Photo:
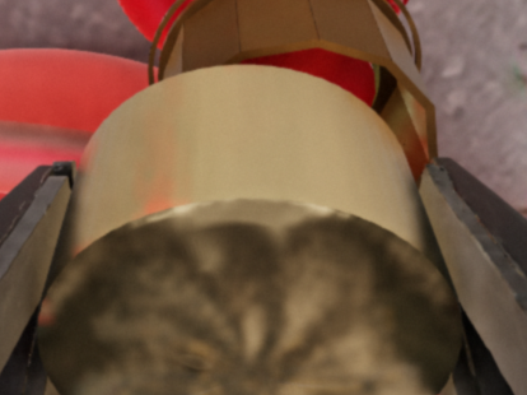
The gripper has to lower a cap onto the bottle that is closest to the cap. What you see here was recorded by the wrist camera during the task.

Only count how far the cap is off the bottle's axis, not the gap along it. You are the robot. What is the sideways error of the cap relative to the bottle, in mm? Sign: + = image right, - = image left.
-9.1 mm

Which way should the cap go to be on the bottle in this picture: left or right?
right

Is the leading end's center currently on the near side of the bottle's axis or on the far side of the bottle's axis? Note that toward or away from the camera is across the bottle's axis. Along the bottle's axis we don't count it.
Far side

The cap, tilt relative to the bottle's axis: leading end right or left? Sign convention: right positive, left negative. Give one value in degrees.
+1.3

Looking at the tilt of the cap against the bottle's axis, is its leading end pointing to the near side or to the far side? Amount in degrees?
Near side, 0.1 deg

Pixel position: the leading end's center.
[242, 196]

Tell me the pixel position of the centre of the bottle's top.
[300, 156]

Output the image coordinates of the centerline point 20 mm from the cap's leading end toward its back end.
[247, 334]

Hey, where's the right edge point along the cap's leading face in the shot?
[409, 182]

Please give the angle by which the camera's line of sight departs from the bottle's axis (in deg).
45.1 deg

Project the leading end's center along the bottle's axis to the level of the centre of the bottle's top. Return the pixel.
[240, 168]

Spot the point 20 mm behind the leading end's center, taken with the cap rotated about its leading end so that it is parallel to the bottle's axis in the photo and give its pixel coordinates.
[251, 334]

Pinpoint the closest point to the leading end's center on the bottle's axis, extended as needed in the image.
[304, 183]
